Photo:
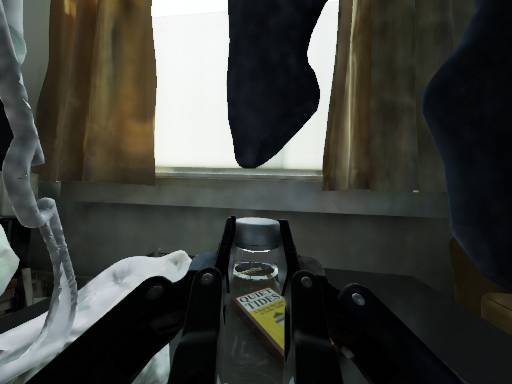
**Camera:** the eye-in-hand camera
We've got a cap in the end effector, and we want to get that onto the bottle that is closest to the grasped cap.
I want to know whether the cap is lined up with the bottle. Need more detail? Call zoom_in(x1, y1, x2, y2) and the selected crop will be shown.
zoom_in(210, 200, 310, 300)
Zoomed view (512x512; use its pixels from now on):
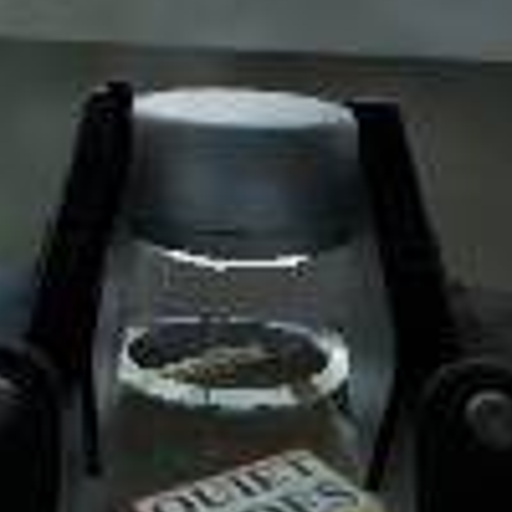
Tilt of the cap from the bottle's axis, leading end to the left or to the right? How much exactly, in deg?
0 degrees
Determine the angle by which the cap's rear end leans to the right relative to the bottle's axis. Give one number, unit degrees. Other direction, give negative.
0
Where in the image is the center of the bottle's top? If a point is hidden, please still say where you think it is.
[232, 236]
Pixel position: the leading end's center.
[238, 221]
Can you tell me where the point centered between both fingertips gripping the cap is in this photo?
[239, 149]
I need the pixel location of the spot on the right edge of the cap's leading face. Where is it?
[356, 228]
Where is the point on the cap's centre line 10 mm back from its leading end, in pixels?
[242, 139]
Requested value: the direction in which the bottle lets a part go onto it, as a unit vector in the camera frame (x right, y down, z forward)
[-0.04, 1.00, -0.02]
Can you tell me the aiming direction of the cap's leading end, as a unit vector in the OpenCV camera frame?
[-0.05, 1.00, -0.01]
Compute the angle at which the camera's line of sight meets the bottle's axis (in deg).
74
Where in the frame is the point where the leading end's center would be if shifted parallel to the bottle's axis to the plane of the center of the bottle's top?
[237, 237]
